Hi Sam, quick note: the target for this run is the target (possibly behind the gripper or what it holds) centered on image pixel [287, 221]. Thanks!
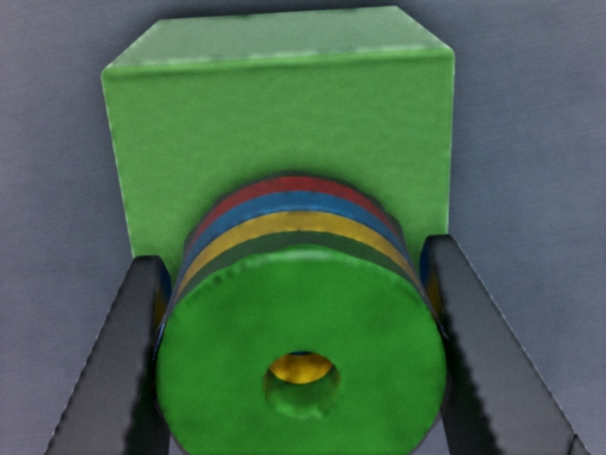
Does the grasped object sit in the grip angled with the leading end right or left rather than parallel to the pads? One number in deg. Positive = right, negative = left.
0

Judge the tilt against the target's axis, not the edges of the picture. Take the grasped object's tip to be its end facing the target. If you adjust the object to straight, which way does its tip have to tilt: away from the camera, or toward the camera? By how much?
Toward the camera, 2 degrees

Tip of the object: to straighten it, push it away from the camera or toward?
Toward

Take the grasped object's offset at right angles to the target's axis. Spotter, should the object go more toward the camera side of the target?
Yes

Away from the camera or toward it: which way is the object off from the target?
away
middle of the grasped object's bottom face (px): [295, 279]
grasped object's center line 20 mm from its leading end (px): [298, 337]
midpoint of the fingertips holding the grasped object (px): [281, 257]
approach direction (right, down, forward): [-0.03, -0.42, 0.91]
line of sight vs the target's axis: 24°
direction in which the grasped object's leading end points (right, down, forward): [-0.03, -0.39, 0.92]

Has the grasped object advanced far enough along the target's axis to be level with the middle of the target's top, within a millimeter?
no
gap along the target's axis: 4 mm
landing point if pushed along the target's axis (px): [294, 268]
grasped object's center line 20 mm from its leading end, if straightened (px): [298, 340]
